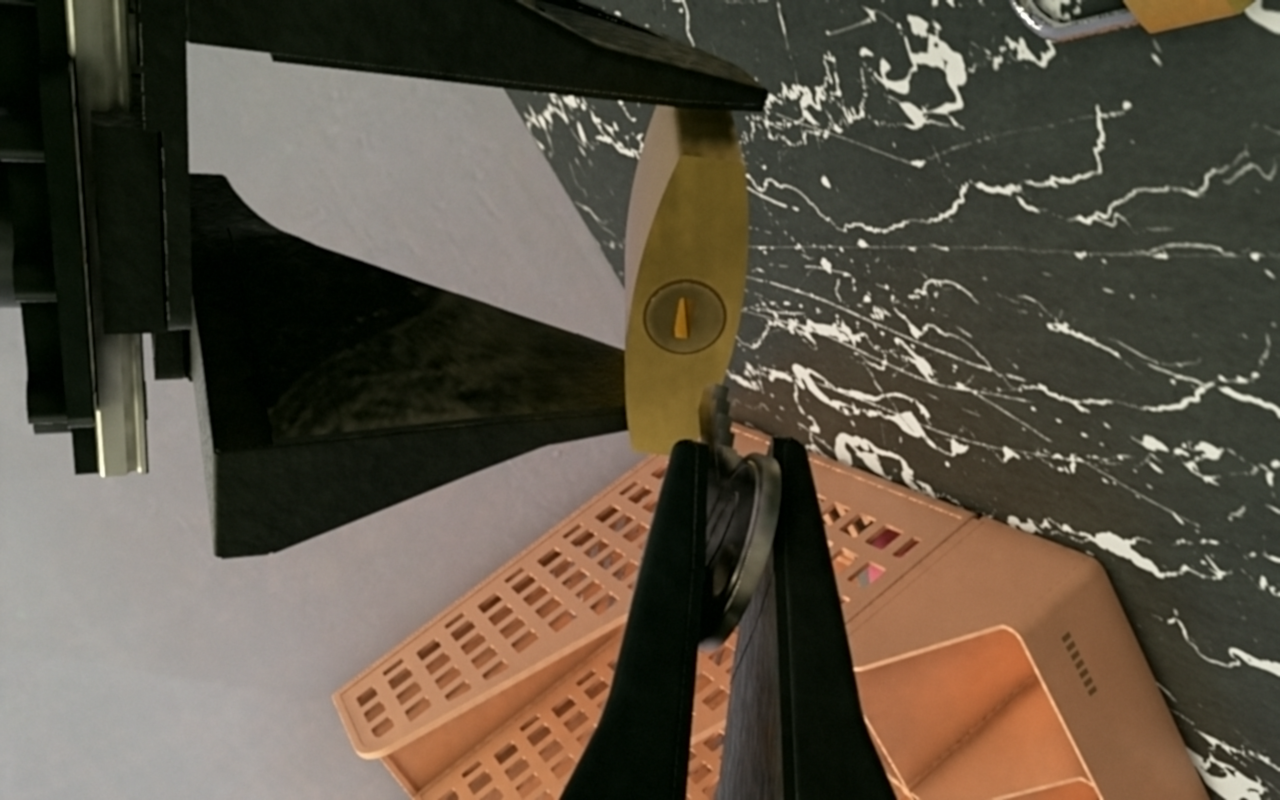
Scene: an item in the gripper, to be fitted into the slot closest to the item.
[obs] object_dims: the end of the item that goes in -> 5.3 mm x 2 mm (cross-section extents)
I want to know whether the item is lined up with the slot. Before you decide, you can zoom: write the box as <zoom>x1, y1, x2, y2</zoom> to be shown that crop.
<zoom>470, 160, 980, 670</zoom>
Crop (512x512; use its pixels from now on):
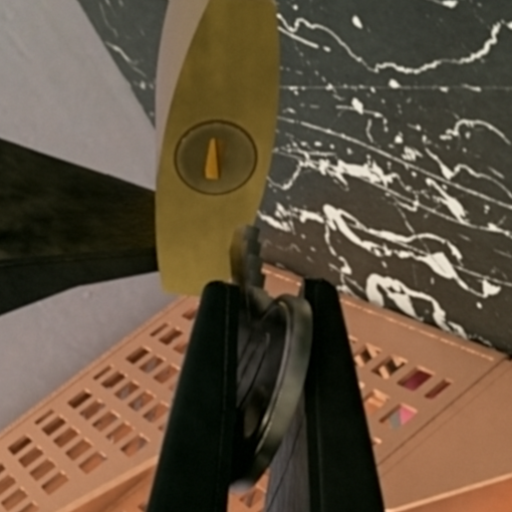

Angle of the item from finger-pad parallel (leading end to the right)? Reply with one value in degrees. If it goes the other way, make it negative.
-1

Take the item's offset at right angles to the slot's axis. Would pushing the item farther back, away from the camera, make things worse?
No

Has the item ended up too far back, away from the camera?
No

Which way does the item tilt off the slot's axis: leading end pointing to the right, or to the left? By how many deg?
0 deg

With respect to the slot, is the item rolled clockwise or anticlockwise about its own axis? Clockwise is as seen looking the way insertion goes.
Clockwise

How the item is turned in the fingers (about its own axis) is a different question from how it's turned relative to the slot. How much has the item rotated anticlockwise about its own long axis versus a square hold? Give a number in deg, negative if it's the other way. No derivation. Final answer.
-12

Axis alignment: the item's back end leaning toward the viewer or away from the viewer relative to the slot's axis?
Toward

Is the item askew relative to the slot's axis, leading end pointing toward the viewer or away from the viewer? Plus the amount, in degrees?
Away, 3 deg
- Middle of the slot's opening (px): (215, 158)
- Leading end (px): (241, 233)
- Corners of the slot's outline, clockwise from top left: (210, 137), (227, 139), (220, 179), (204, 177)
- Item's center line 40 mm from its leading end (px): (264, 441)
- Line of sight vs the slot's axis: 27 deg
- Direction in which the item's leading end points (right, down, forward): [0.00, -0.46, 0.89]
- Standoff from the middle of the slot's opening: 30.1 mm
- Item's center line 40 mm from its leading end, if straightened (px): (269, 458)
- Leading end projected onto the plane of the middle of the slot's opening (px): (227, 125)
